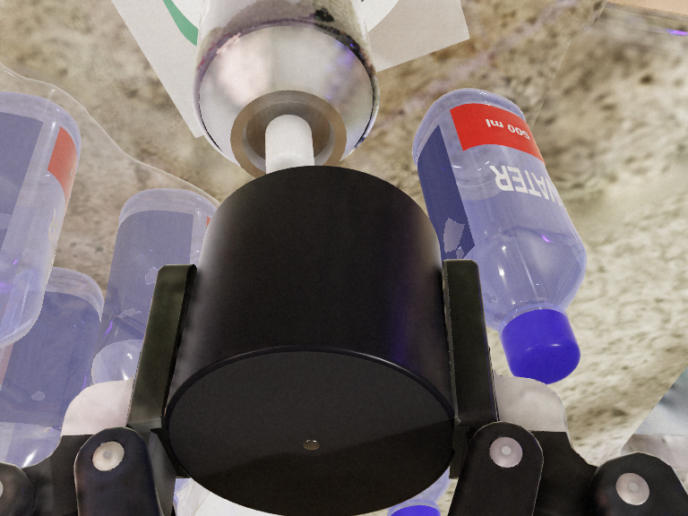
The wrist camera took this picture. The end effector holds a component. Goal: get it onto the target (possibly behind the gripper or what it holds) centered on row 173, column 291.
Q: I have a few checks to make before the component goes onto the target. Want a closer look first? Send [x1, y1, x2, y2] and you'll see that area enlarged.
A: [60, 50, 450, 440]
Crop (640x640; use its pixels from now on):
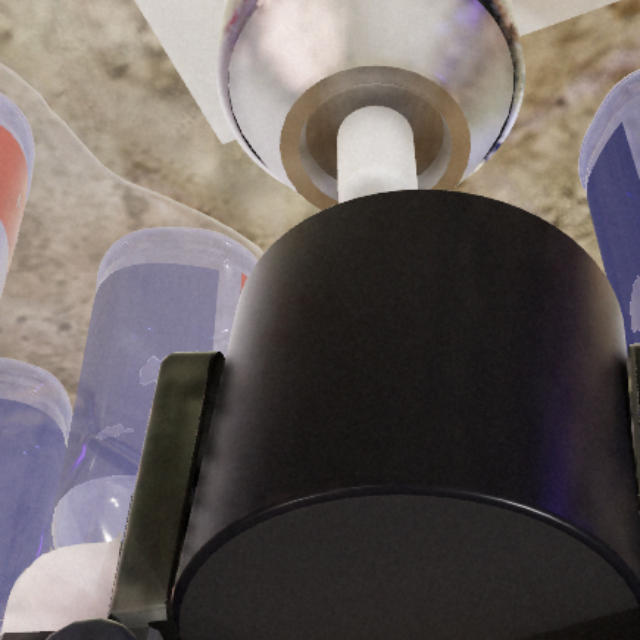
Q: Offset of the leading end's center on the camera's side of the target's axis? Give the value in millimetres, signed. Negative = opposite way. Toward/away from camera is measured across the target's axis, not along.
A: 0
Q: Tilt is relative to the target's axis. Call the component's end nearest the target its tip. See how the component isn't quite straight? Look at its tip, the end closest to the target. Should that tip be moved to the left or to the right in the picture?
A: Left
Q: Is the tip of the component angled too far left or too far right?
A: Too far right
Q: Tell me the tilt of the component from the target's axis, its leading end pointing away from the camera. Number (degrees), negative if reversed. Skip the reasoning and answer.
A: +2
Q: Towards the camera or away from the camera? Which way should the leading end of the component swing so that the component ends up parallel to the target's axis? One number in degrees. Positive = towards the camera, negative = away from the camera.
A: +2
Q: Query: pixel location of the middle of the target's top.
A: [379, 203]
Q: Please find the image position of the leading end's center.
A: [429, 346]
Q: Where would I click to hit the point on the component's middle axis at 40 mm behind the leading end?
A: [414, 593]
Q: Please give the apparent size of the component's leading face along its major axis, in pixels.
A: 389 px
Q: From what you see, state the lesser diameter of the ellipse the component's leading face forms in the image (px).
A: 285 px
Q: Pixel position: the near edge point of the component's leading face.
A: [420, 187]
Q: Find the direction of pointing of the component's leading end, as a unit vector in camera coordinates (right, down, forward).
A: [0.02, -0.67, 0.74]
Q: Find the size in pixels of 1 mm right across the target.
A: 6.7
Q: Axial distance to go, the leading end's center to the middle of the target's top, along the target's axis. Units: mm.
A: 31 mm
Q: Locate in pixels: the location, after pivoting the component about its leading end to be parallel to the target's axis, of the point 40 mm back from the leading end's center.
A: [453, 597]
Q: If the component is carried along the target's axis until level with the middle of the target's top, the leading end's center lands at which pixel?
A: [416, 203]
